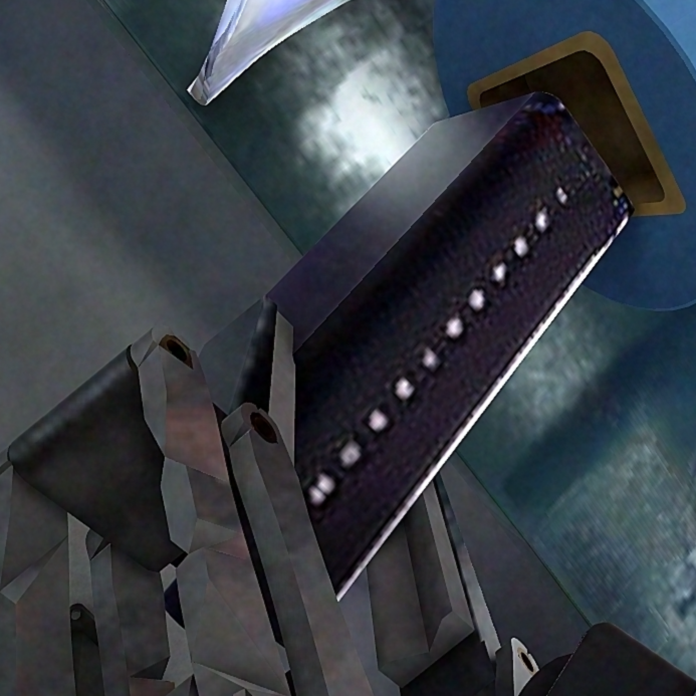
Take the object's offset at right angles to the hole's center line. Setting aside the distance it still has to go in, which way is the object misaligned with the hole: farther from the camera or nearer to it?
Farther
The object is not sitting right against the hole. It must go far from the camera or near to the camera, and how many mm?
Near to the camera, by 10.1 mm.
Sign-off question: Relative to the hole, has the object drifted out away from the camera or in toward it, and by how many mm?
Out away from the camera, 10.1 mm
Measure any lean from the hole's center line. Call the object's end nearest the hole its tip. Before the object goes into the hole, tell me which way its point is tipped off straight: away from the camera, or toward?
Away
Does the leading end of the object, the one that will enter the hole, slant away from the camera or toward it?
away
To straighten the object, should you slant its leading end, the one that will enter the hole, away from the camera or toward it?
toward
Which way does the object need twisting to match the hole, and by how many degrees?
Counterclockwise, 3.8°
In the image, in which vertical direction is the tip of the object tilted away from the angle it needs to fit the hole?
Up
